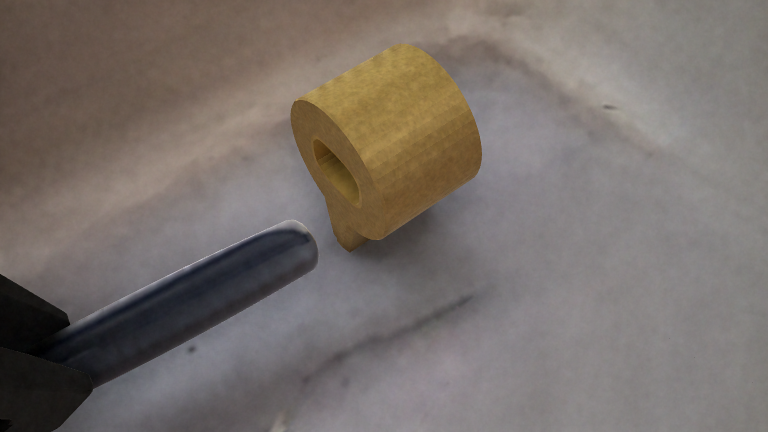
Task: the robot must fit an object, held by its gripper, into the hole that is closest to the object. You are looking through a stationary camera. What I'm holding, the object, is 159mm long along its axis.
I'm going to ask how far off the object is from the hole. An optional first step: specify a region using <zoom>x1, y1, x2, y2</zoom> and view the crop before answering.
<zoom>50, 12, 470, 432</zoom>
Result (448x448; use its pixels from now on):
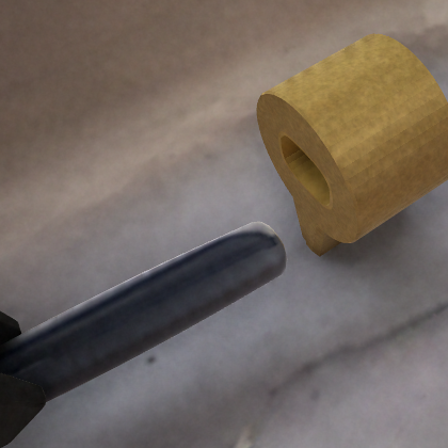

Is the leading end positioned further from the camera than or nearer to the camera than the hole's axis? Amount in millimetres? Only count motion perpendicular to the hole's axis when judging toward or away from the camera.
3.5 mm nearer

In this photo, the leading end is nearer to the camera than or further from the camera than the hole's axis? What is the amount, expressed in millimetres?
3.5 mm nearer

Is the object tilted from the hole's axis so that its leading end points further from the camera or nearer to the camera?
nearer

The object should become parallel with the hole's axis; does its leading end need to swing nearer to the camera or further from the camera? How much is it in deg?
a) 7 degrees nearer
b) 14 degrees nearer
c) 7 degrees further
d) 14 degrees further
c

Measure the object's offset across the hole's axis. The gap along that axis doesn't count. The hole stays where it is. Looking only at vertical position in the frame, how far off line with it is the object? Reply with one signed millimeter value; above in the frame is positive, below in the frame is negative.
-9.8 mm

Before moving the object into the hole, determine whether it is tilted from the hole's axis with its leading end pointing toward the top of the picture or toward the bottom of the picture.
down

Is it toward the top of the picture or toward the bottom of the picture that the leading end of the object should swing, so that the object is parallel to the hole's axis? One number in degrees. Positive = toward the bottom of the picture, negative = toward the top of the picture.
-5

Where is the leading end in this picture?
x=280, y=241

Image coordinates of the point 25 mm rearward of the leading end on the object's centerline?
x=168, y=299

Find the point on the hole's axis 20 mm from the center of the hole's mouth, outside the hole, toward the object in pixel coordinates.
x=226, y=218

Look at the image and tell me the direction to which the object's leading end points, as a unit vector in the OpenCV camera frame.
[0.86, -0.45, 0.23]

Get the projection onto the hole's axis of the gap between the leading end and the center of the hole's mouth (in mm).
13.8

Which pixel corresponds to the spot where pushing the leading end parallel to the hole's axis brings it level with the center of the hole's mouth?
x=334, y=207

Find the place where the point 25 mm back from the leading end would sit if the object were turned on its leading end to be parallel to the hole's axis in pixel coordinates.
x=174, y=309

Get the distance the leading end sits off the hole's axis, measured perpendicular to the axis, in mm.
10.5
